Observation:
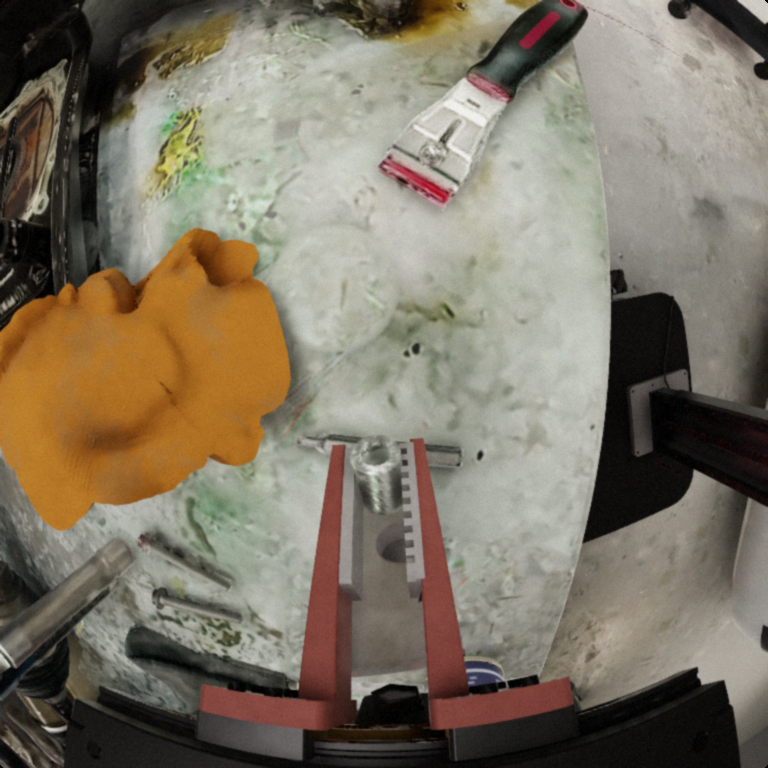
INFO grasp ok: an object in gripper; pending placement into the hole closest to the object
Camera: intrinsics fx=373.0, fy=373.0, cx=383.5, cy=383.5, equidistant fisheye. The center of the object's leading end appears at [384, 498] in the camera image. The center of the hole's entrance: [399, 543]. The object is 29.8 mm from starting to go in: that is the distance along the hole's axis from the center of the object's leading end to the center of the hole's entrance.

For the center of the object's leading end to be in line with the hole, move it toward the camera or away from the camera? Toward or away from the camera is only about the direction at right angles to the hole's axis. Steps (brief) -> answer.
Leading end at [384, 498], hole at [399, 543]
Gap along the axis ≈ 29.8 mm
Pushed straight in, it lands at [393, 539]
Its miss has a component of 4.5 px away from the camera
Scale that way ≈ 2.28 px/mm
Offset = 4.5 / 2.28 = 2.0 mm
Answer: toward
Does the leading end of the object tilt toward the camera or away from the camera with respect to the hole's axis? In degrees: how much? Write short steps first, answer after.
Leading end at [384, 498]
20 mm back along its center line: [377, 464]
If it were straight, that would be at [376, 460]
The difference has a component of 4.6 px toward the camera
At about 2.77 px/mm, that's 4.6 / 2.77 = 1.7 mm
Its tail end leans asin(1.7 / 20) = 5° that way, so its leading end points away from the camera
Answer: 5° away
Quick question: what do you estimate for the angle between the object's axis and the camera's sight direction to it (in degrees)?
29
